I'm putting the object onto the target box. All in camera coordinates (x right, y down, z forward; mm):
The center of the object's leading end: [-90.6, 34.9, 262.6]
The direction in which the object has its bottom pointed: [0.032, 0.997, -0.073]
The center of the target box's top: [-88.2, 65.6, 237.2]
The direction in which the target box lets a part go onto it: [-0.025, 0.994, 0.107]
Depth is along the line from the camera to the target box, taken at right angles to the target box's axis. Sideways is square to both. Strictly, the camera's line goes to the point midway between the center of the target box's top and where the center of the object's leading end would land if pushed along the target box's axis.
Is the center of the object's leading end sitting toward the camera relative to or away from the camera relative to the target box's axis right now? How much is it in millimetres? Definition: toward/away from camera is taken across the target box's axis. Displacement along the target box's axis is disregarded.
Away, 28.0 mm
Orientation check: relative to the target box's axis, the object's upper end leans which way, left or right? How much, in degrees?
0°
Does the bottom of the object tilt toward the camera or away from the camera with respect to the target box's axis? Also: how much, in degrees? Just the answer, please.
Toward, 11°
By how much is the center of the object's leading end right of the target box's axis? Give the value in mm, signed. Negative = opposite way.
6.7
